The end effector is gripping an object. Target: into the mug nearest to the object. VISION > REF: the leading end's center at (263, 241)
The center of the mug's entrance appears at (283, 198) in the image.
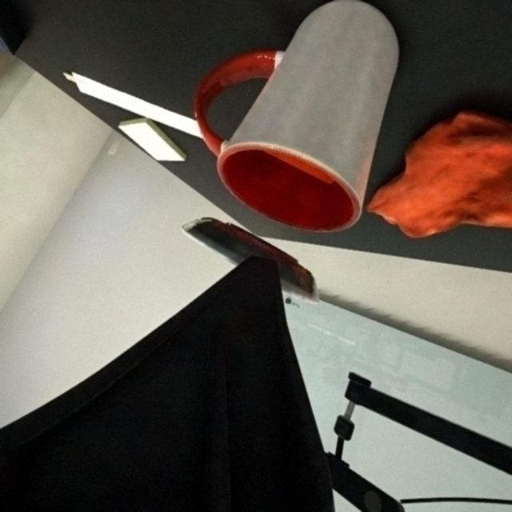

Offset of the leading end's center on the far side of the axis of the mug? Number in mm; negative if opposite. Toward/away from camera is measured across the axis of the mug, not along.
-4.2
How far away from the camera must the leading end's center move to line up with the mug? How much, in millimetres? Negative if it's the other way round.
4.2
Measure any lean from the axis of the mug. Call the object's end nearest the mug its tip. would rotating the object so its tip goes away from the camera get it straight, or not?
yes
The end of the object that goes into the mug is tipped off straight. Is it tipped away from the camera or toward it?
toward
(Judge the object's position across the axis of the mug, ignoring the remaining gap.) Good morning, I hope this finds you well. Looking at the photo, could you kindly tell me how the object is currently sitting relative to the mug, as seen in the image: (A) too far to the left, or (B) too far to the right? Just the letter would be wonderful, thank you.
A
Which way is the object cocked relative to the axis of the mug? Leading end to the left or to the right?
Right
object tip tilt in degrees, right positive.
6
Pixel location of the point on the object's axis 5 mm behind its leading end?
(258, 249)
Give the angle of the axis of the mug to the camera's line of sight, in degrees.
65°
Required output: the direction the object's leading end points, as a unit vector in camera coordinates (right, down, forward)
[0.48, -0.87, -0.02]
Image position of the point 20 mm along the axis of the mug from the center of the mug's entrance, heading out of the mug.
(271, 227)
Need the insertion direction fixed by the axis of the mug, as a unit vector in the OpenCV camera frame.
[0.38, -0.91, 0.18]
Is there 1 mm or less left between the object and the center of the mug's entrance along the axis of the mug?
No
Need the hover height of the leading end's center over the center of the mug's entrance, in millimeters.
31.6 mm
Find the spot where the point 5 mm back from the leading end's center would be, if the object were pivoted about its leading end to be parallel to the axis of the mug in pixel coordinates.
(259, 249)
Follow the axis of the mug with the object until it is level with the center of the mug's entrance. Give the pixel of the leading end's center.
(282, 194)
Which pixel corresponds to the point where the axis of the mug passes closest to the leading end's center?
(264, 244)
